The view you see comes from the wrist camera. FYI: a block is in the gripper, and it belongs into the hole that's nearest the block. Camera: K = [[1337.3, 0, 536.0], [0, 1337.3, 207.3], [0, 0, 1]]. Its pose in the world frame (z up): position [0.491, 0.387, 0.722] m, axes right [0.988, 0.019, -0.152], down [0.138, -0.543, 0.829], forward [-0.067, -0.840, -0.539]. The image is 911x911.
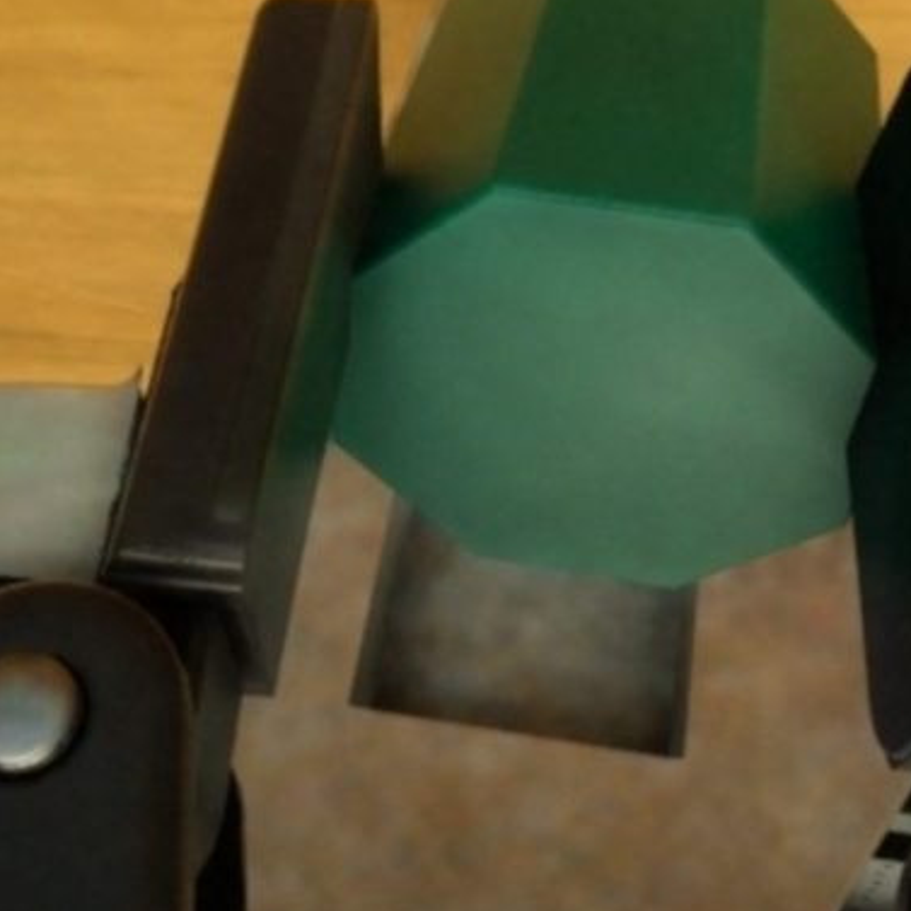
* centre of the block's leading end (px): (604, 393)
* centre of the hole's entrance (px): (539, 564)
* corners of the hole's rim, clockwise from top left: (415, 394), (711, 437), (684, 760), (347, 706)
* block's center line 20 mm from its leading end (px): (624, 220)
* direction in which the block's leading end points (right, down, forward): [-0.05, 0.77, 0.64]
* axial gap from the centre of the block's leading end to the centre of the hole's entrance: 0.060 m
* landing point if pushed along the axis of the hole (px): (574, 598)
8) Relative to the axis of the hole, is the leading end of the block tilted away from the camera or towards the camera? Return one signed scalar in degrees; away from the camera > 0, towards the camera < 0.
-17
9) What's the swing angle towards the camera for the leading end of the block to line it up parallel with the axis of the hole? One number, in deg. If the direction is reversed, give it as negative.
-17
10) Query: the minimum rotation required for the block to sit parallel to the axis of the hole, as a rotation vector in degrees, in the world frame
[17, 0, -1]
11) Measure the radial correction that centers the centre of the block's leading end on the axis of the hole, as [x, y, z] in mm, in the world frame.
[-5.0, 0.0, -3.6]
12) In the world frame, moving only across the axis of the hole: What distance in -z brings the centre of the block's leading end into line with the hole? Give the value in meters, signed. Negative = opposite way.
0.004
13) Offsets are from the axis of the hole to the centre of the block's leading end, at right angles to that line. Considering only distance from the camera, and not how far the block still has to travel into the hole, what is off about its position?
It is too close to the camera
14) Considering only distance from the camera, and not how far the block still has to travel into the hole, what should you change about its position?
Move it farther from the camera
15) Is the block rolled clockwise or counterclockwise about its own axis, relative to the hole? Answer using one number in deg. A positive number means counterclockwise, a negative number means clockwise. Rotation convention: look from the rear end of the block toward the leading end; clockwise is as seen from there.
-1
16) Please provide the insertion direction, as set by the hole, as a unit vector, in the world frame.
[0.00, -1.00, 0.00]
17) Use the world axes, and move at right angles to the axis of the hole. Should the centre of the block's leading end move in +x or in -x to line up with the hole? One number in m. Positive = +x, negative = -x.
-0.005
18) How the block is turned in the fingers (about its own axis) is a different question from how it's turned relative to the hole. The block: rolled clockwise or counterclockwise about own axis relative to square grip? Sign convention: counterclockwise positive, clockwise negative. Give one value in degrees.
-6
